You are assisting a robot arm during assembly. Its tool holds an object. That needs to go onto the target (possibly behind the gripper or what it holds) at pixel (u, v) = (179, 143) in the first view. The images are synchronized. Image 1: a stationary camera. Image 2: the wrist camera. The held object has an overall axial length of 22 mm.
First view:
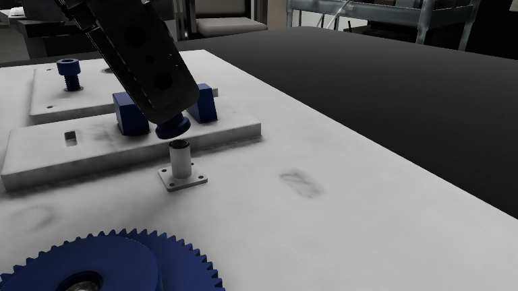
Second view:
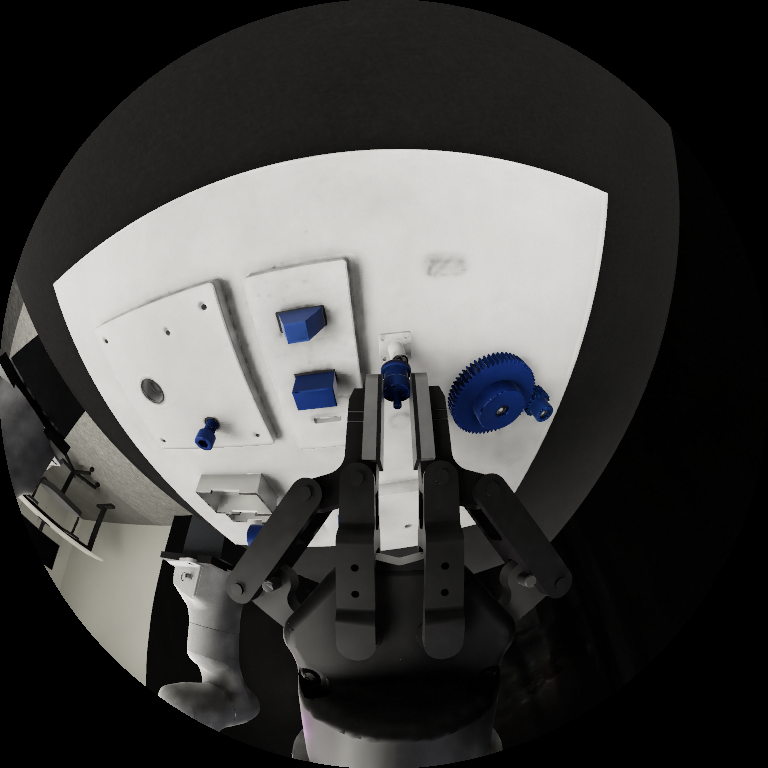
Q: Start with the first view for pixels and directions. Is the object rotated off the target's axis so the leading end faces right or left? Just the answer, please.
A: right

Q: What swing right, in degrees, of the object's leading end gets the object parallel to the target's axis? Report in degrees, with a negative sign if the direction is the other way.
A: -16

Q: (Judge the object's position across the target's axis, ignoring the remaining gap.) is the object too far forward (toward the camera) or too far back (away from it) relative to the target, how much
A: too far back, 3 mm

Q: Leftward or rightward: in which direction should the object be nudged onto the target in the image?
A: Rightward

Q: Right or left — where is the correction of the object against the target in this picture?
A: Right

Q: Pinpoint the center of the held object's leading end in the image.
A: [174, 131]

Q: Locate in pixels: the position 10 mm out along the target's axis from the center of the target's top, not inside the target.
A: [176, 121]

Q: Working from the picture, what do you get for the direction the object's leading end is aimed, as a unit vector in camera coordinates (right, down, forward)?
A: [0.27, 0.85, 0.46]

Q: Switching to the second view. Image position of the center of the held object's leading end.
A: [395, 369]

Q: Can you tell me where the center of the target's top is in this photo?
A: [400, 362]

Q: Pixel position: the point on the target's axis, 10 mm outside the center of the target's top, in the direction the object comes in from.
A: [403, 373]

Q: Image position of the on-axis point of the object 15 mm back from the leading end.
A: [396, 394]

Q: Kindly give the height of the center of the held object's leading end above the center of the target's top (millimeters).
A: 4

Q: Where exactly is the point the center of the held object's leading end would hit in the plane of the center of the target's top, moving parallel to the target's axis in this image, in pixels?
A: [394, 364]

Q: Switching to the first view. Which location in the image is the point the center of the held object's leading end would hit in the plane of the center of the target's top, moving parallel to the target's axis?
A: [175, 140]
